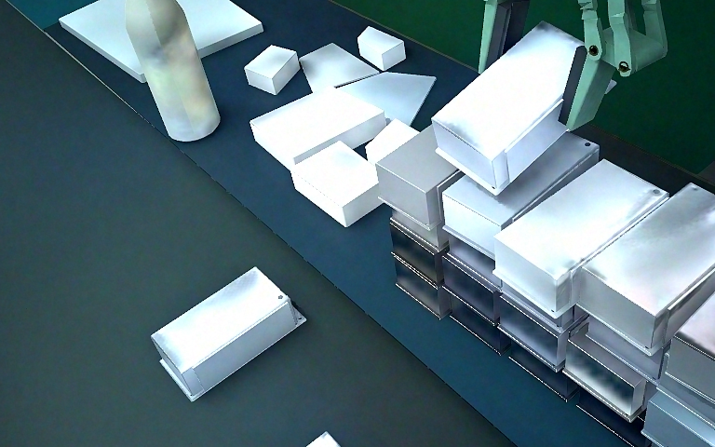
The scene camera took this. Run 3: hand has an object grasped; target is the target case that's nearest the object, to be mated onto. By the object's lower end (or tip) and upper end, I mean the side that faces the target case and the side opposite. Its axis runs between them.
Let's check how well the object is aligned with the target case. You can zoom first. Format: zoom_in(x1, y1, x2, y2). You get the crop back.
zoom_in(300, 0, 630, 330)
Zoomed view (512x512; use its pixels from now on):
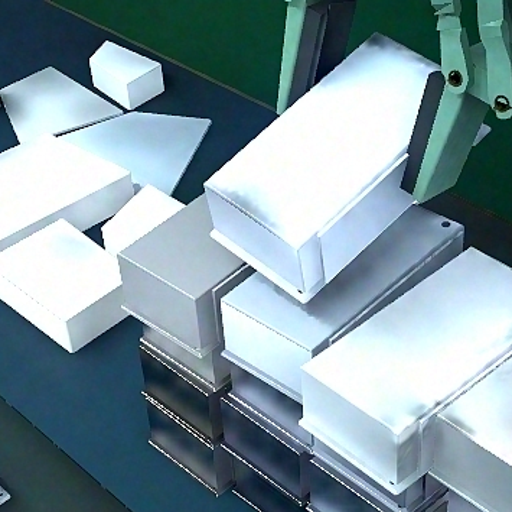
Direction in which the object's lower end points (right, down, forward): [0.24, 0.52, 0.82]

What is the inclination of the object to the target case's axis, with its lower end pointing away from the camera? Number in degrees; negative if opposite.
+14.7

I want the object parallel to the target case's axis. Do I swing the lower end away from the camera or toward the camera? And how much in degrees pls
Toward, 14.7°
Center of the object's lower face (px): (349, 182)

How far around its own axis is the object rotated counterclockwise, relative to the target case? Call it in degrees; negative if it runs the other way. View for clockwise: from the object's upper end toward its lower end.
-3.4

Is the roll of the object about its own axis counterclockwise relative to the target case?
No

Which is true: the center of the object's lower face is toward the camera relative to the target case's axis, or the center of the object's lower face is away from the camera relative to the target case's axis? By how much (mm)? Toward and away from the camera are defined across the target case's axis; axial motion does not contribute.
Away, 7.1 mm
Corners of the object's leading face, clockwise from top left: (208, 235), (390, 72), (492, 129), (304, 304)
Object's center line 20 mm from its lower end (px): (346, 150)
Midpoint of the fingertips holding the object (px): (361, 153)
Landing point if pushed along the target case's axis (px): (350, 251)
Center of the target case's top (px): (346, 261)
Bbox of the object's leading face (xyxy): [208, 72, 492, 304]
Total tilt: 15.0°
